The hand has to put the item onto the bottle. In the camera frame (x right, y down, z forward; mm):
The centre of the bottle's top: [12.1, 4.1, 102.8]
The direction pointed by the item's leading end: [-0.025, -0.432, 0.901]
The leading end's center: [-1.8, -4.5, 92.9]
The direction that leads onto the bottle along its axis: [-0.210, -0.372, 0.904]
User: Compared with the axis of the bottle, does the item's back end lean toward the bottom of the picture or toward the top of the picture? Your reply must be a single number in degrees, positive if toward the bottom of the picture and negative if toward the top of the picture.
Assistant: 3
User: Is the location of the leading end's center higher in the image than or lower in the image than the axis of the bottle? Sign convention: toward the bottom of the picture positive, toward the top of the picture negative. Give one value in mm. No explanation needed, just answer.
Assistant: -11.7
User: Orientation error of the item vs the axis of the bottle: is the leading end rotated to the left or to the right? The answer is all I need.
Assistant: Right
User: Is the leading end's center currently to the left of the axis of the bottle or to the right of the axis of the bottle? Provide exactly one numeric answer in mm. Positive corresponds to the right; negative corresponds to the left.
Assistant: -14.8
